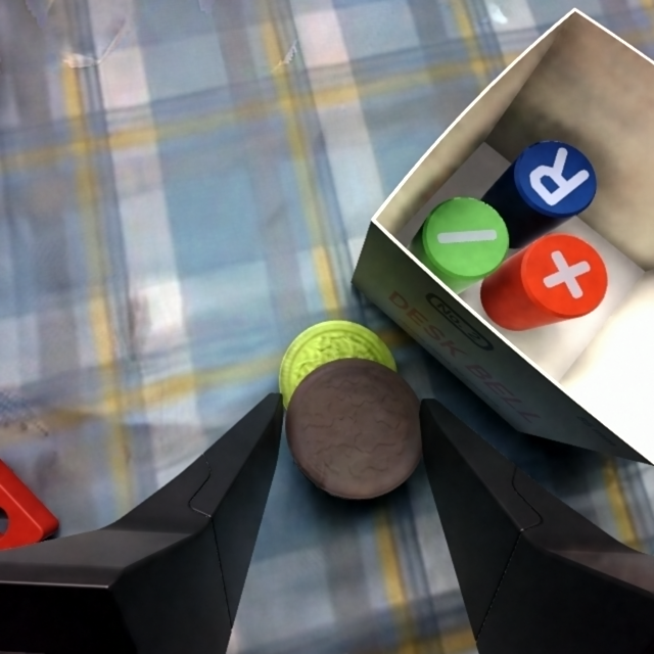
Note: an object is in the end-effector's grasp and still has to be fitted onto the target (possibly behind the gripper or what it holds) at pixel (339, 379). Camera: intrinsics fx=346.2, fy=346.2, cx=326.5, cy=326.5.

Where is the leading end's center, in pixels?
[354, 425]

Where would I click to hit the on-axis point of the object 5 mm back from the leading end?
[355, 421]

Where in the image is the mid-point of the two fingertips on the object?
[347, 408]

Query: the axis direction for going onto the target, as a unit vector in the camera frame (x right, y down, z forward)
[-0.02, 0.15, 0.99]

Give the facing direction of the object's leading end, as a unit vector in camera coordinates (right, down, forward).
[0.01, 0.51, 0.86]

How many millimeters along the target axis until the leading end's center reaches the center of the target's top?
Can't tell exactly when looking along the axis: about 7 to 21 mm. A look from the side would settle it.

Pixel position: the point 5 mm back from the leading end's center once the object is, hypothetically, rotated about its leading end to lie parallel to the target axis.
[355, 427]

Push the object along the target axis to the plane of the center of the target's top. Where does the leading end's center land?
[351, 422]

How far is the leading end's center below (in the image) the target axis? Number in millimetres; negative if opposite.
15

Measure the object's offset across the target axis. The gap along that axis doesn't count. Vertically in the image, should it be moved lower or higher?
Higher

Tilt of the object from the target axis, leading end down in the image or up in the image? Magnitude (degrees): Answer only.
22 degrees down

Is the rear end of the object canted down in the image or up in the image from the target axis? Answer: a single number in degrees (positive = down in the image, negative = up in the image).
-22
